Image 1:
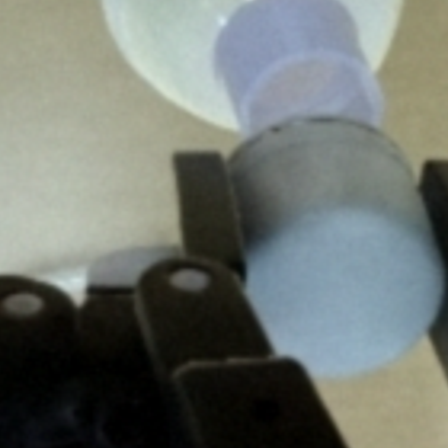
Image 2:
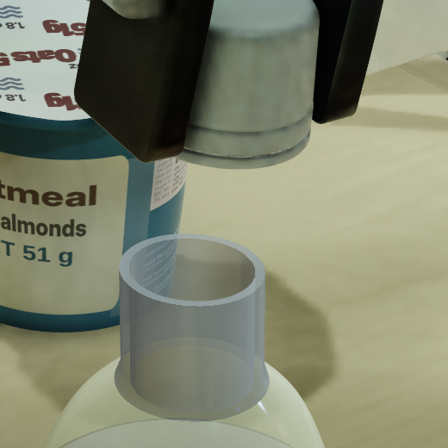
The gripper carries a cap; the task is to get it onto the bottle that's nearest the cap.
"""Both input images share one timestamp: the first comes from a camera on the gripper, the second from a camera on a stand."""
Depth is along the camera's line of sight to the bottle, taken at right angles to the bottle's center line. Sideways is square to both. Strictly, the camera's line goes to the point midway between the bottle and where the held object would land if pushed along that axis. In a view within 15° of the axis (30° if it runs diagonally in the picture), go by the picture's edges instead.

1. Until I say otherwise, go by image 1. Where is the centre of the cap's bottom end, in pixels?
[310, 203]
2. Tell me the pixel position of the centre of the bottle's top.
[312, 115]
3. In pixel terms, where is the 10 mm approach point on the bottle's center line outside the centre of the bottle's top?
[324, 145]
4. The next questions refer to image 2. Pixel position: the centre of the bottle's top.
[192, 268]
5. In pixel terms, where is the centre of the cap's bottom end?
[218, 126]
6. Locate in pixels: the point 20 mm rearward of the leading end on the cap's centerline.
[233, 17]
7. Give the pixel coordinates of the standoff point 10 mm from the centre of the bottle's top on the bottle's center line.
[194, 217]
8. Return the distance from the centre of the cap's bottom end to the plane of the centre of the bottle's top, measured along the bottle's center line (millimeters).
25.2 mm
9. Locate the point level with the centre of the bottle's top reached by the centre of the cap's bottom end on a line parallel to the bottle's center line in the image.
[212, 257]
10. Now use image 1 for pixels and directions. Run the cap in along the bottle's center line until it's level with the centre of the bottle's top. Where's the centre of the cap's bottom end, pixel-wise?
[281, 121]
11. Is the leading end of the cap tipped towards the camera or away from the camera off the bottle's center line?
away
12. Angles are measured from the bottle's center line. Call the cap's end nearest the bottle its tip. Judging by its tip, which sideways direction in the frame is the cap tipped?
Right
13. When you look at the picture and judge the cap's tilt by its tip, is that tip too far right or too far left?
The tip is too far right.
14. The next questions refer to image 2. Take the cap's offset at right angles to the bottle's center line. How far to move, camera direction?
4.2 mm toward the camera.
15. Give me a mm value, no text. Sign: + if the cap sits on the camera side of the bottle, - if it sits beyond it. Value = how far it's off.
-4.2
